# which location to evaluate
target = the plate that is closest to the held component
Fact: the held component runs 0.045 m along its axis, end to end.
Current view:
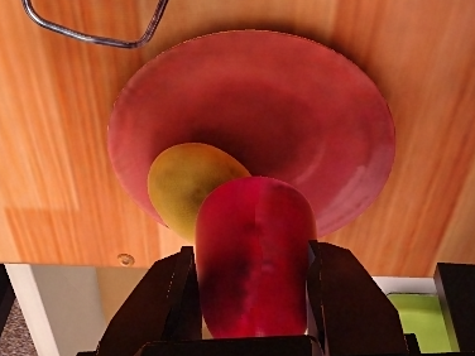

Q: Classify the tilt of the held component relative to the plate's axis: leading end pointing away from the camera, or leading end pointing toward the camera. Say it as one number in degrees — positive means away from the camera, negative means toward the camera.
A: +2

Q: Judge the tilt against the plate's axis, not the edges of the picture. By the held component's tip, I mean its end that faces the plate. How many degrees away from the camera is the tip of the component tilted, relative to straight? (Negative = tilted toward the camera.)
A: 2°

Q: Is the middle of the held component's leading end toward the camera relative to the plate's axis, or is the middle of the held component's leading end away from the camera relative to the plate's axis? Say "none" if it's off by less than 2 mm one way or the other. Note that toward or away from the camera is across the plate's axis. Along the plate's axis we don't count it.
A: away

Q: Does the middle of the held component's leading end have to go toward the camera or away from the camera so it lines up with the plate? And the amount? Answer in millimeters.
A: toward, 4 mm
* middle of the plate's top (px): [252, 152]
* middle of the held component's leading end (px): [258, 222]
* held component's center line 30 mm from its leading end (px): [259, 303]
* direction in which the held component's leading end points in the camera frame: [-0.03, -0.63, 0.77]
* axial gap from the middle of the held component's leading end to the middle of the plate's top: 28 mm
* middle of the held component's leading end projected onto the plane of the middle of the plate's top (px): [260, 161]
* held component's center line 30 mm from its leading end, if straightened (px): [256, 305]
